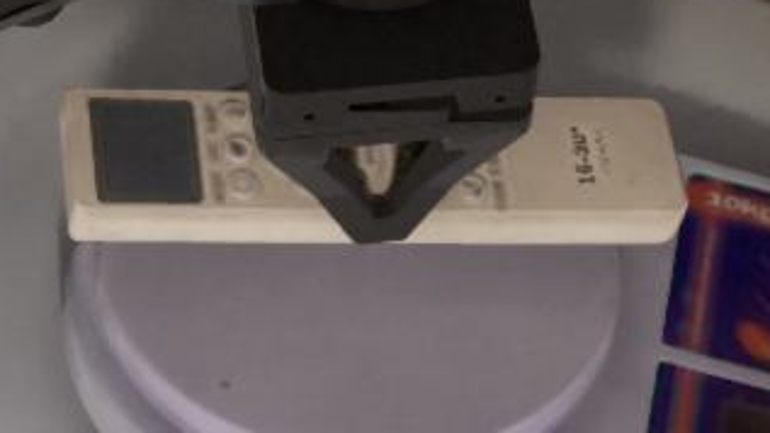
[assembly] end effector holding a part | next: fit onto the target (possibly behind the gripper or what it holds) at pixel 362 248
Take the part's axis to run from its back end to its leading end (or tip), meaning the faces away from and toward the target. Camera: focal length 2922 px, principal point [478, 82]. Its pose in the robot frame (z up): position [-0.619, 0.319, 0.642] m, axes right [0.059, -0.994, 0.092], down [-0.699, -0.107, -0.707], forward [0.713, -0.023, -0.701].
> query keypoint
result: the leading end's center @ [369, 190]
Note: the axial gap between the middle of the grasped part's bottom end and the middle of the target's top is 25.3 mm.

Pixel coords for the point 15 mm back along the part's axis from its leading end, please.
[380, 156]
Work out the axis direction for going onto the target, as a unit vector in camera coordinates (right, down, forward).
[-0.09, 0.71, 0.70]
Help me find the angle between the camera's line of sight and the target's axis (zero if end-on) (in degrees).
42.0°
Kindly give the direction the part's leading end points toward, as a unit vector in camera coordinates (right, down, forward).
[-0.22, 0.63, 0.75]
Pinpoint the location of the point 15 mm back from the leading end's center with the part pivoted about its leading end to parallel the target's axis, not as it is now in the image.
[373, 151]
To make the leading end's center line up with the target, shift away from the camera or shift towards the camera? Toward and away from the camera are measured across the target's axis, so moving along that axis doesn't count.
away
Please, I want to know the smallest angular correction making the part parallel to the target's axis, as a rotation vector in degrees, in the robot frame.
[-8, 5, 0]
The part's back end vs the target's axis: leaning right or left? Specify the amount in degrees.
right, 7.9°
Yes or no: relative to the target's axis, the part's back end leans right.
yes
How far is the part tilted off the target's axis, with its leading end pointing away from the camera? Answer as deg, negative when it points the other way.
4.9
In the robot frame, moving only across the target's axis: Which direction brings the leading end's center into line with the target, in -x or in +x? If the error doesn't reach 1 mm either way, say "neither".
+x
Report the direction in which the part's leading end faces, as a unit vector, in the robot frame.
[0.08, 0.14, -0.99]
